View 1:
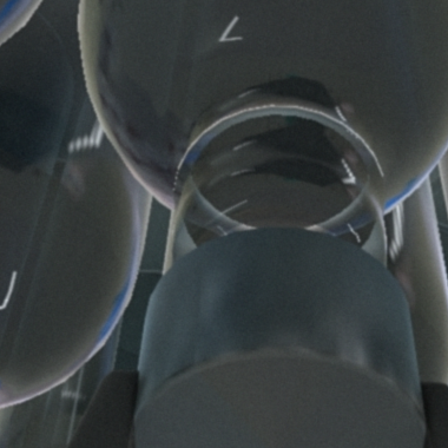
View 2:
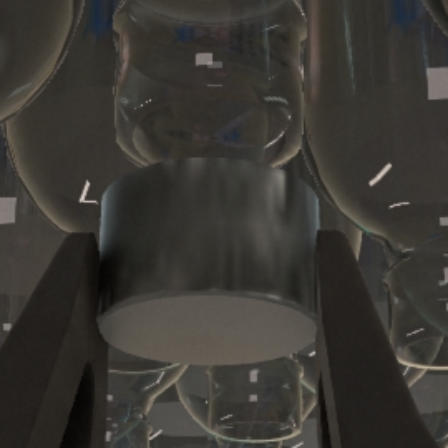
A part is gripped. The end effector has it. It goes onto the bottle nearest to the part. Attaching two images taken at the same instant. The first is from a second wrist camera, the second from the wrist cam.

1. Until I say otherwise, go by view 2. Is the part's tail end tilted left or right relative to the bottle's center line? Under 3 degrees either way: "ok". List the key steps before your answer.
Leading end at (210, 208)
10 mm back along its center line: (209, 280)
If it were straight, that would be at (209, 280)
The difference has a component of 0.4 px left
At about 7.97 px/mm, that's 0.4 / 7.97 = 0.1 mm
Its tail end leans asin(0.1 / 10) = 1° that way, so its leading end points right
Final answer: ok

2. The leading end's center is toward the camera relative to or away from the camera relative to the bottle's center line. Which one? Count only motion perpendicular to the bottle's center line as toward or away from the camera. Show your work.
View 2: leading end at (210, 208), bottle at (209, 140)
View 1: leading end at (278, 333), bottle at (278, 289)
Let g be the gap along the axis, d the offset away from view 2's camera, and s the offset to the right in view 2
s ≈ 0.2 mm
In view 2 it looks 8.8 mm out along the axis: 0.87 g + 0.5 d = 8.8
In view 1 it looks 4.6 mm out along the axis: 0.66 g - 0.74 d - 0.09 s = 4.6
Solving: g = 9.1 mm, d = 1.8 mm
Final answer: Away

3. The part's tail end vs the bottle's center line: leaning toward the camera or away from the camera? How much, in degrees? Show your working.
If it were straight, the part would be seen about 64° from end-on
It's seen about 65° from end-on
Its tail end leans 65 - 64 = 1° away from the camera, so its leading end points toward the camera
Final answer: Away, 1 degree
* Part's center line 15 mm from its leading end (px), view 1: (278, 442)
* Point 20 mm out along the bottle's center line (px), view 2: (208, 281)
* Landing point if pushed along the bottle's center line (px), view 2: (210, 147)
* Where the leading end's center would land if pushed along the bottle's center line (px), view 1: (279, 277)
